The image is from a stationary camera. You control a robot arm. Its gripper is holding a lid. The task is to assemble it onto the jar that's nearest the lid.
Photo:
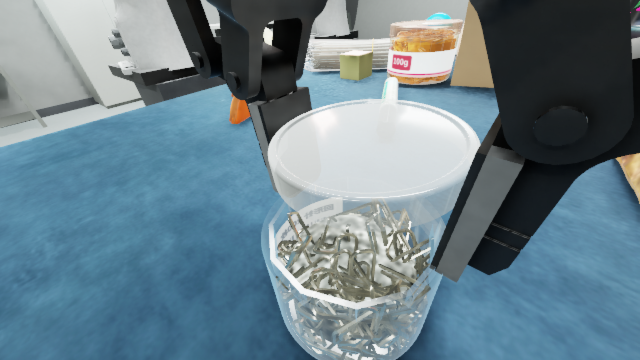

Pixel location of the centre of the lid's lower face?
[365, 159]

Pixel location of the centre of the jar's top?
[350, 224]

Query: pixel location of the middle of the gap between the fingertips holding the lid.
[361, 208]

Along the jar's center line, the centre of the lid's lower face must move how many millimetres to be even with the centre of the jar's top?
15 mm

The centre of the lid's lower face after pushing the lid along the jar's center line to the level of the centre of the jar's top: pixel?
[363, 197]

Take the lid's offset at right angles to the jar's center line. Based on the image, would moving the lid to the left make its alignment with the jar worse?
No

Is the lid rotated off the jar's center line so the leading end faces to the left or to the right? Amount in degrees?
2° right

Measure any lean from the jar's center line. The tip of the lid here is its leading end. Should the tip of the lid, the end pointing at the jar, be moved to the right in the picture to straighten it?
No

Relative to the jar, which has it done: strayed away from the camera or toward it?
away

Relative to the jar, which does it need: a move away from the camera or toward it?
toward

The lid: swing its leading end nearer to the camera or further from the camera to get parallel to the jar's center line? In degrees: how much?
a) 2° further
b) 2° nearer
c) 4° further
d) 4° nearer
b

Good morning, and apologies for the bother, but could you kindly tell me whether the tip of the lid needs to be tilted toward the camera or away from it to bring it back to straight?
Toward
